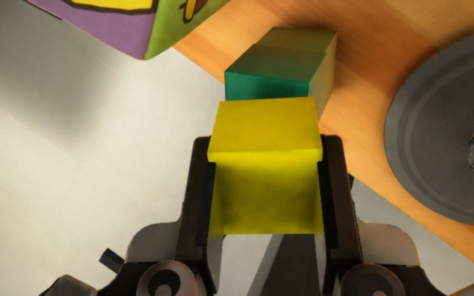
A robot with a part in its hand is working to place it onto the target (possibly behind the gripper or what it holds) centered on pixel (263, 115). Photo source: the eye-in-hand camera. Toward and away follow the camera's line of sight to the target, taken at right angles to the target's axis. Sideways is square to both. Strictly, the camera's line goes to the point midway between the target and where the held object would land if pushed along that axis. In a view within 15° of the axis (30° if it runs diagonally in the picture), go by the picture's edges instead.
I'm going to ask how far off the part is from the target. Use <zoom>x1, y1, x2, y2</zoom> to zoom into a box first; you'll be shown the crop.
<zoom>140, 20, 370, 250</zoom>
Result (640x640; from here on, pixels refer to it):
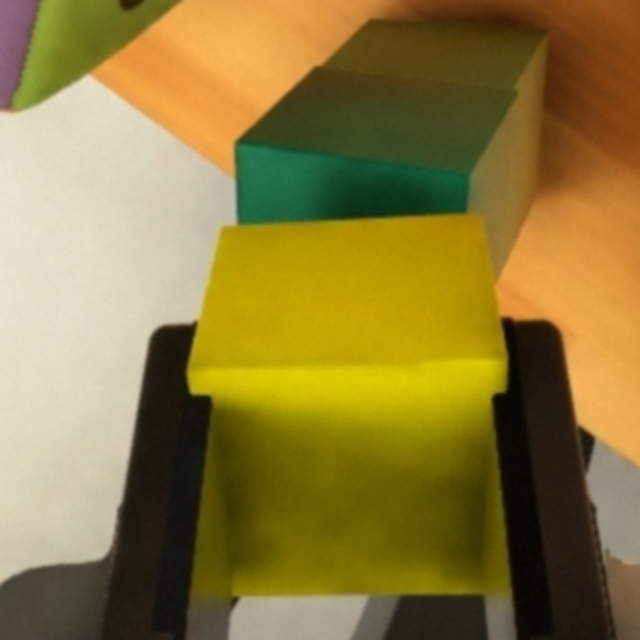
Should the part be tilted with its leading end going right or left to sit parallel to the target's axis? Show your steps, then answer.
Leading end at x=355, y=330
20 mm back along its center line: x=353, y=435
If it were straight, that would be at x=295, y=427
The difference has a component of 52.6 px right
At about 9.69 px/mm, that's 52.6 / 9.69 = 5.4 mm
Its tail end leans asin(5.4 / 20) = 16° that way, so its leading end points left
Answer: right
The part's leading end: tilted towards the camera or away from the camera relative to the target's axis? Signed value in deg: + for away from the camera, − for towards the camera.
8
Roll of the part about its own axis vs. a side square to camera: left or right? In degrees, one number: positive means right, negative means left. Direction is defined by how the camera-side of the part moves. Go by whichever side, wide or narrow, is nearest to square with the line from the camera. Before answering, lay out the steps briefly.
Across its leading end, its midline runs from x=234, y=335 to x=479, y=326
Square to the camera, that would run from x=233, y=328 to x=479, y=332
So it's rolled about 3° left
Answer: -3
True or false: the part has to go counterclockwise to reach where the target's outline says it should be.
False.
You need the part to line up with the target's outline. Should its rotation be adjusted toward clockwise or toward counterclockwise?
It should be adjusted toward clockwise.
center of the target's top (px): x=344, y=266
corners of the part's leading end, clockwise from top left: x=220, y=224, x=481, y=212, x=477, y=427, x=246, y=433
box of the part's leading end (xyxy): [220, 212, 481, 433]
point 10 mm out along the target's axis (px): x=316, y=304
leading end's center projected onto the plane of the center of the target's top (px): x=381, y=288
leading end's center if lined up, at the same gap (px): x=315, y=306
